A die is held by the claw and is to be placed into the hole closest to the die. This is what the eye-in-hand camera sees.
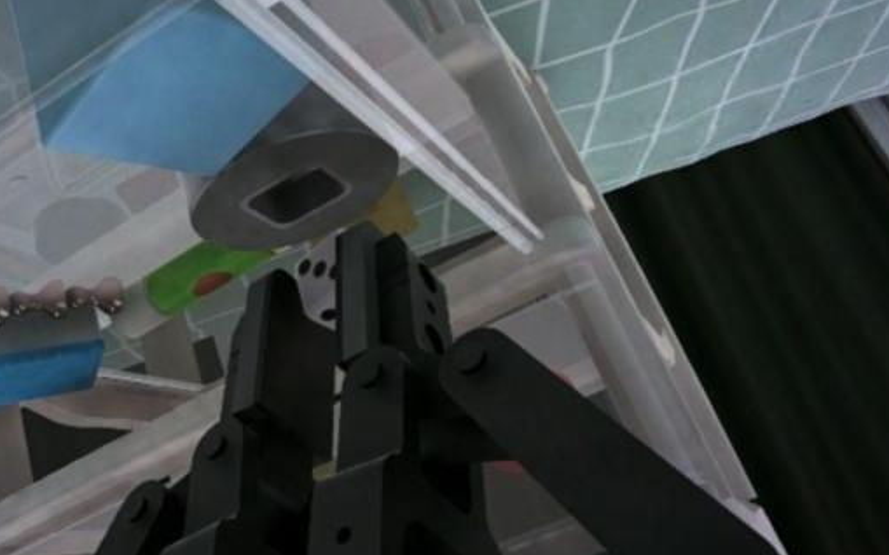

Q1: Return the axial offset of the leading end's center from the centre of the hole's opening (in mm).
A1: 17.8

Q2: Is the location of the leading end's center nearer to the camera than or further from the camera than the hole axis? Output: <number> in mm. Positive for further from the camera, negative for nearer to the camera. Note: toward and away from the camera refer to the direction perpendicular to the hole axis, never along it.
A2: -0.4

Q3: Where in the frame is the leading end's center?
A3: (338, 257)

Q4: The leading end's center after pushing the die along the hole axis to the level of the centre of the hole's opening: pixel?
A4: (313, 190)

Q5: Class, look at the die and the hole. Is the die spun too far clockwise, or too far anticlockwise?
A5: anticlockwise

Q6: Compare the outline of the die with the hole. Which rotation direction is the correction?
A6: Clockwise

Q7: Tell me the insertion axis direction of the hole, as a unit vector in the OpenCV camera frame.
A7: [-0.31, -0.87, 0.39]

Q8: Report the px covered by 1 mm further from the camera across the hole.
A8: 2.1

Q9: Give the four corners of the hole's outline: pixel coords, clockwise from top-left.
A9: (242, 203), (313, 163), (349, 190), (283, 226)

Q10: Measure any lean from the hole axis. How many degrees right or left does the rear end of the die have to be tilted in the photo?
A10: 3° right.

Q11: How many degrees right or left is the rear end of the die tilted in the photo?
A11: 3° left.

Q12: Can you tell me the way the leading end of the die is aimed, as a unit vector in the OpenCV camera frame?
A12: [-0.20, -0.71, 0.68]

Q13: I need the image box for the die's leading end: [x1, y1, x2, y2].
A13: [289, 221, 386, 290]

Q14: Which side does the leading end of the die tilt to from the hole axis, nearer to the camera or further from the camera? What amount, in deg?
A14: 20° further

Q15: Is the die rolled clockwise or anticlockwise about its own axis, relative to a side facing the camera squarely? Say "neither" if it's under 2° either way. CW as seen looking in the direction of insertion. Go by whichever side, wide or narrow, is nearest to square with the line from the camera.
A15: anticlockwise

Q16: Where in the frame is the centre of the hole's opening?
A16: (297, 196)
